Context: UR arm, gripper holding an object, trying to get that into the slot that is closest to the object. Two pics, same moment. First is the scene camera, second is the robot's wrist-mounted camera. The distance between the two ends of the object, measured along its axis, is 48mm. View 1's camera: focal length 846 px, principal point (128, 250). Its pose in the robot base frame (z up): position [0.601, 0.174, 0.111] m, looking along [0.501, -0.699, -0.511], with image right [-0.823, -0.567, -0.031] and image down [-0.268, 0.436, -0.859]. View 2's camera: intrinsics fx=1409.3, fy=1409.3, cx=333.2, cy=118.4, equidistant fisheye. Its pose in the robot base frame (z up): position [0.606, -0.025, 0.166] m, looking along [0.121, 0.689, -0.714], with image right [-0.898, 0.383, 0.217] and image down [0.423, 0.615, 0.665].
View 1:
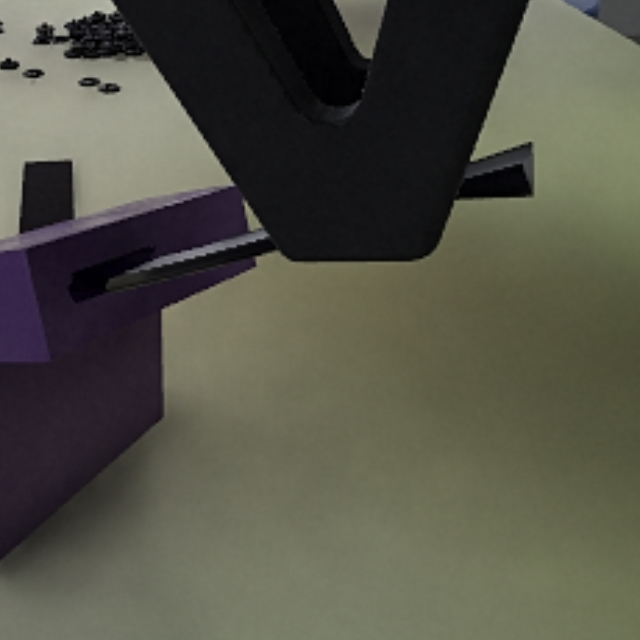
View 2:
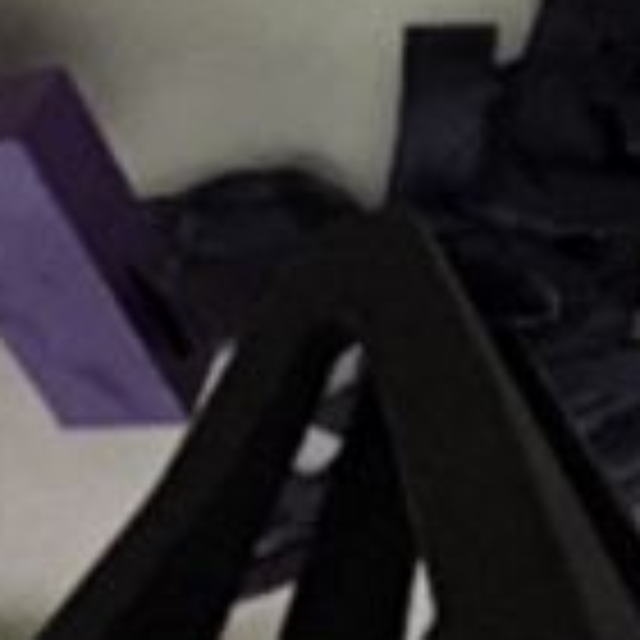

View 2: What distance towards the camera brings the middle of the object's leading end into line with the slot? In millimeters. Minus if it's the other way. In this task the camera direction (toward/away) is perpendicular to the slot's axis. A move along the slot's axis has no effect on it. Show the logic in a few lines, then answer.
View 2: leading end at (182, 306), slot at (160, 308)
View 1: leading end at (133, 275), slot at (116, 273)
Let g be the gap along the axis, d the offset away from view 2's camera, and s the offset downward in view 2
s ≈ 0.0 mm
In view 2 it looks 2.8 mm out along the axis: 0.86 g + 0.51 d = 2.8
In view 1 it looks 0.5 mm across the axis (down is positive): 0.84 d - 0.54 s = 0.5
Solving: g = 2.9 mm, d = 0.6 mm
=> 0.6
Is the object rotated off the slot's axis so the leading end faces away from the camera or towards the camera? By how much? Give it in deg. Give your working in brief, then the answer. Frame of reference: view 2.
If it were straight, the object would be seen about 60° from end-on
It's seen about 50° from end-on
Its tail end leans 60 - 50 = 10° towards the camera, so its leading end points away from the camera
=> Away, 10 degrees
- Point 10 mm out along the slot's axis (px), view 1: (177, 267)
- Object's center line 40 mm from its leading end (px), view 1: (451, 184)
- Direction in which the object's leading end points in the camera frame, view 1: [-0.78, 0.24, 0.58]
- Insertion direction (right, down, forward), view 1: [-0.75, 0.09, 0.66]
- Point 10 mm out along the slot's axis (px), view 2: (231, 303)
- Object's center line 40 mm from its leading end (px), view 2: (469, 283)
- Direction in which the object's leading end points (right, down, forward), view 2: [-0.83, 0.14, 0.55]
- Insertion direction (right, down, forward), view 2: [-0.91, 0.13, 0.39]
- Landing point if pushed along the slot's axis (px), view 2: (162, 308)
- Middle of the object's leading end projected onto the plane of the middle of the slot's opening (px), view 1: (115, 276)
